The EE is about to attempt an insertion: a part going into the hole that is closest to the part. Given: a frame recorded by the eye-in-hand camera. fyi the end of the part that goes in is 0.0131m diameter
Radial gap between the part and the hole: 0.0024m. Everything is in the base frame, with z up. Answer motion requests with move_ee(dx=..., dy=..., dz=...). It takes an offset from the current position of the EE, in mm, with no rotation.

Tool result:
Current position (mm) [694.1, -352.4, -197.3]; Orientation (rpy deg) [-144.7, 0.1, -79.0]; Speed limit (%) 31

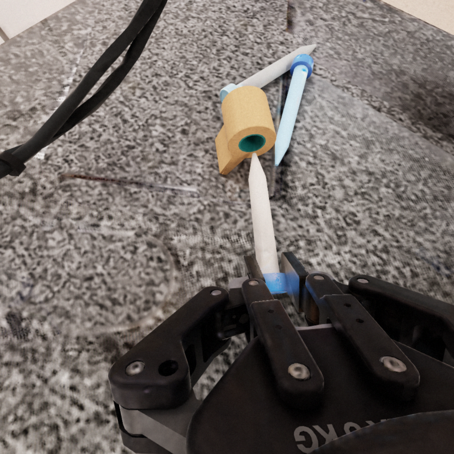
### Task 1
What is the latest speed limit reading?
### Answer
31%
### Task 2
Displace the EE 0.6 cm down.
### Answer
move_ee(dx=0.0, dy=0.0, dz=-6.0)
